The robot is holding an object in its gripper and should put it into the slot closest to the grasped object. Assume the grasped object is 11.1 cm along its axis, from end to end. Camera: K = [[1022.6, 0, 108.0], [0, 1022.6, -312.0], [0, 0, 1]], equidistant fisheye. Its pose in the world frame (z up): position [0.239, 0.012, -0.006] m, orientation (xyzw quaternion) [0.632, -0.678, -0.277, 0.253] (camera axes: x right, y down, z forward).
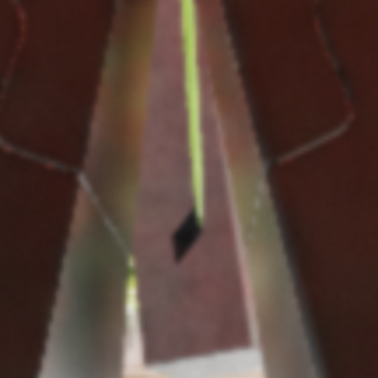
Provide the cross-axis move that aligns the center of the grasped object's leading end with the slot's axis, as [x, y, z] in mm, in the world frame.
[-0.8, 2.8, 0.5]
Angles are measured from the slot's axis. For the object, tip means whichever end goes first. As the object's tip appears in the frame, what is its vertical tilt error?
Tip tilted down
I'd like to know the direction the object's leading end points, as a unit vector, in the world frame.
[-0.96, -0.02, 0.28]
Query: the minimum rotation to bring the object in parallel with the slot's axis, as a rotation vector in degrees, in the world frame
[5, -16, 15]
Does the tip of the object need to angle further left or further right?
Further right
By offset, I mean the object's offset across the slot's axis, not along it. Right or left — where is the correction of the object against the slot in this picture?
Left
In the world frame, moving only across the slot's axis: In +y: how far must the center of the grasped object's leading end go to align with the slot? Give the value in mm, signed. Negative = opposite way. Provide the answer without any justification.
+3
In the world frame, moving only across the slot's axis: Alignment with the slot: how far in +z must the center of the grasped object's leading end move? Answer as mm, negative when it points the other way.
0
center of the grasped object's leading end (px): (200, 225)
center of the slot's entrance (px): (186, 234)
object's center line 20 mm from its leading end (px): (196, 150)
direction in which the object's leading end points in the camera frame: [0.09, 0.88, 0.46]
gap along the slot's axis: 3 mm
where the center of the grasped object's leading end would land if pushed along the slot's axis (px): (205, 229)
